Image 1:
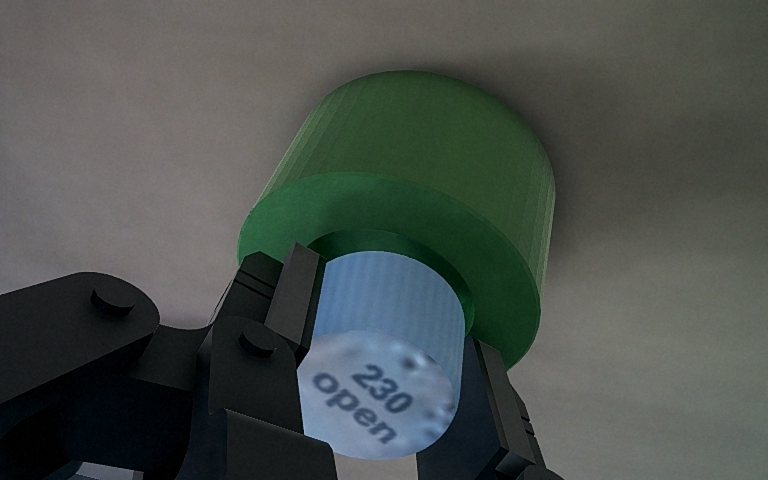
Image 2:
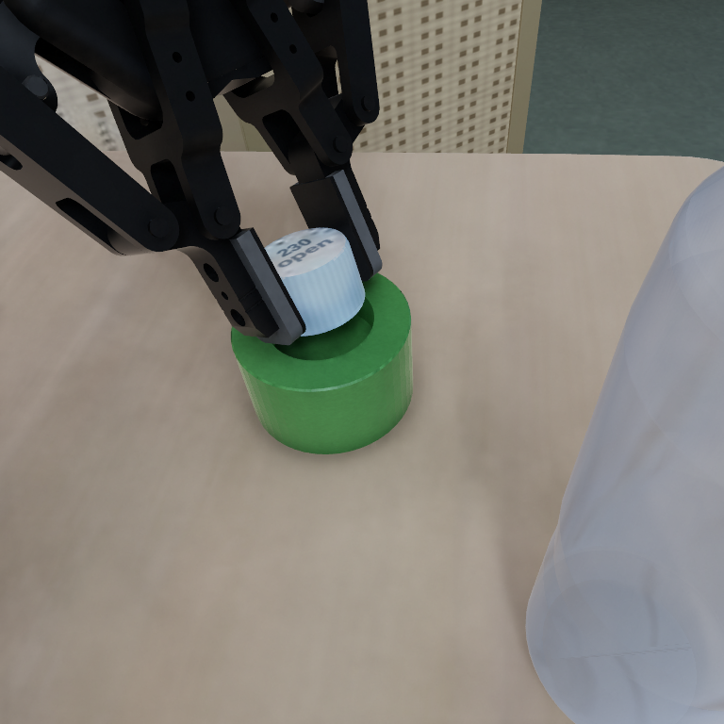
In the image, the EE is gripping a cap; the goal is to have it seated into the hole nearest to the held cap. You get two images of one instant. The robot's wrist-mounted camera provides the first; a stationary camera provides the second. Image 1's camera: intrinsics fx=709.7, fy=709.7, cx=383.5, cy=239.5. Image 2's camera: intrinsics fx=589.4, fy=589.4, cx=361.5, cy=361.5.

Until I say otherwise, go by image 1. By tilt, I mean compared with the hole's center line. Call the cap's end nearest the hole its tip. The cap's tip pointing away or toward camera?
away
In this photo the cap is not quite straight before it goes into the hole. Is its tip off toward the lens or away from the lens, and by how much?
Away from the lens, 12°
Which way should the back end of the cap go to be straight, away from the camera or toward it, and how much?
Away from the camera, 12 degrees.
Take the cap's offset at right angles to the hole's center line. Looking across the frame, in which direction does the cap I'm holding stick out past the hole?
To the right.
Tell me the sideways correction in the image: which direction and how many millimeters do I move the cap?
Left, 0.9 mm
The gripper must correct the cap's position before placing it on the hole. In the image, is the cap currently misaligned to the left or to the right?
To the right
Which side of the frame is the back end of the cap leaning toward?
Right
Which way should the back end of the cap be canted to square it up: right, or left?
It should be canted left.
